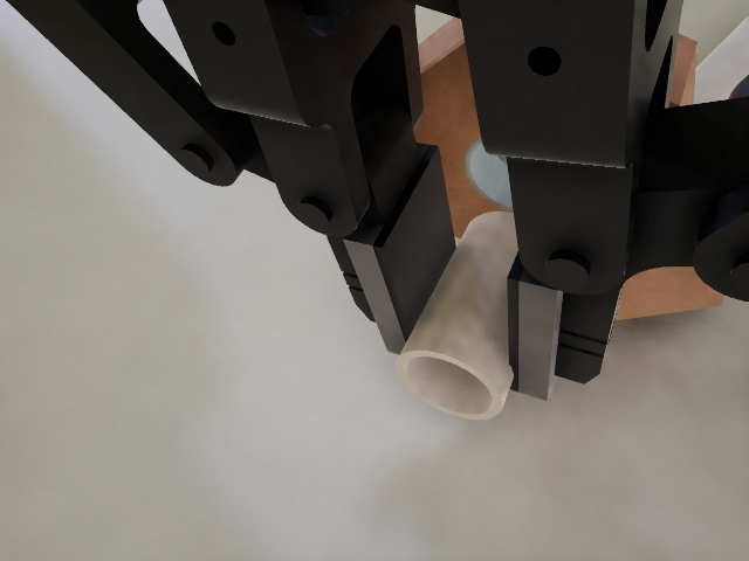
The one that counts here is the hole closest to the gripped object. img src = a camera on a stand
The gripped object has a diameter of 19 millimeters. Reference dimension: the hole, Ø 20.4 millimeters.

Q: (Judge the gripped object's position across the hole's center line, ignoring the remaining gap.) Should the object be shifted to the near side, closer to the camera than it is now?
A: Yes

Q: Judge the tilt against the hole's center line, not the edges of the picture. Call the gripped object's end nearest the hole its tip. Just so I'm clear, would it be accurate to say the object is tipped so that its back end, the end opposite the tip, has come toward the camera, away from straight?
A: Yes

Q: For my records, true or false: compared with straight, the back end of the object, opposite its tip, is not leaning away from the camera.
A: True

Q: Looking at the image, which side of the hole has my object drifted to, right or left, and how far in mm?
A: Right, 5 mm
